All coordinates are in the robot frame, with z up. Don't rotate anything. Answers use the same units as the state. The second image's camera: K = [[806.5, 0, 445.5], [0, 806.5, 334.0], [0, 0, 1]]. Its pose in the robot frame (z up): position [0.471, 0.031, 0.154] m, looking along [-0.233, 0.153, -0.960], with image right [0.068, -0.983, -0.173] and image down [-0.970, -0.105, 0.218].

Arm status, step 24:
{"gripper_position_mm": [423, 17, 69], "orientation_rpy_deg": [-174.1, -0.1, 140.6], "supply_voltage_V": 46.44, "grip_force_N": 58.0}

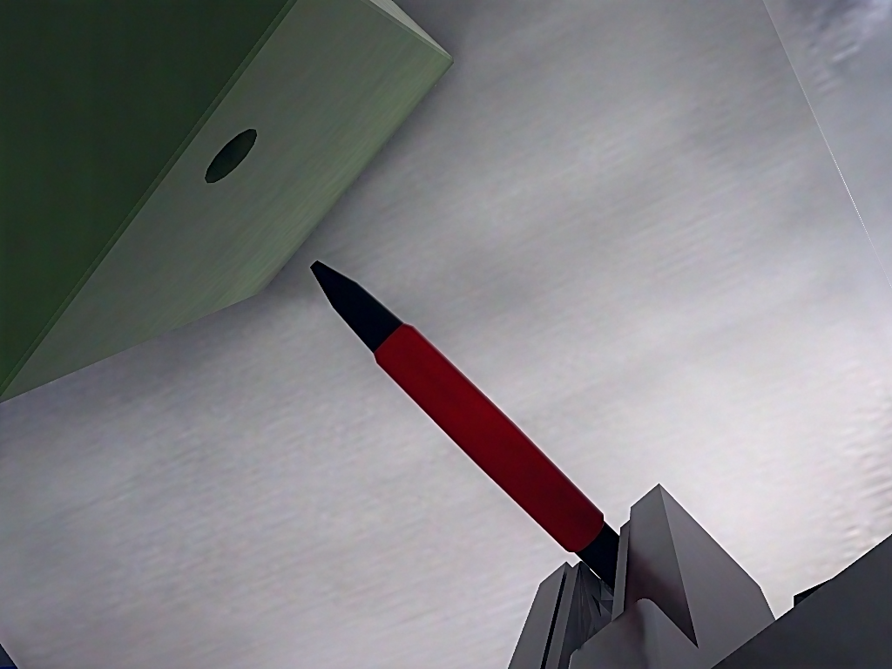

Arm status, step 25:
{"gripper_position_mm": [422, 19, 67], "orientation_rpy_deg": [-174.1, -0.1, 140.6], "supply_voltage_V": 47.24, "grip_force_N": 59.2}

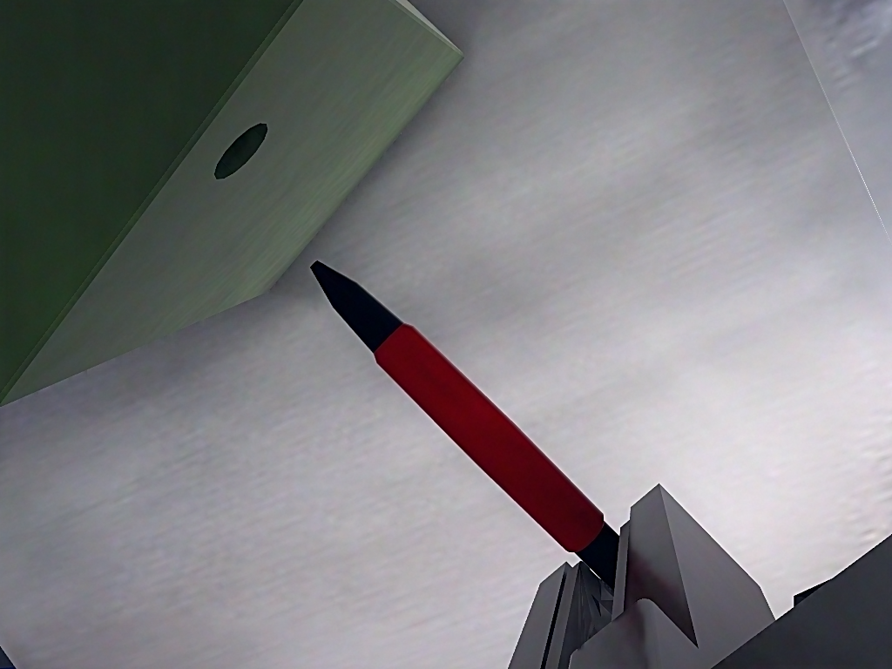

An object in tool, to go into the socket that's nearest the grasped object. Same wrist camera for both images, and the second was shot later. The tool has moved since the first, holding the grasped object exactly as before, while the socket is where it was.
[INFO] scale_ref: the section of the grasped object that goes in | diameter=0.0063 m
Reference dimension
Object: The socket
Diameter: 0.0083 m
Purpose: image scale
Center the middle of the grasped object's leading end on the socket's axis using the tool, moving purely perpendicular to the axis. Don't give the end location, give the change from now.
[3, -2, 0]
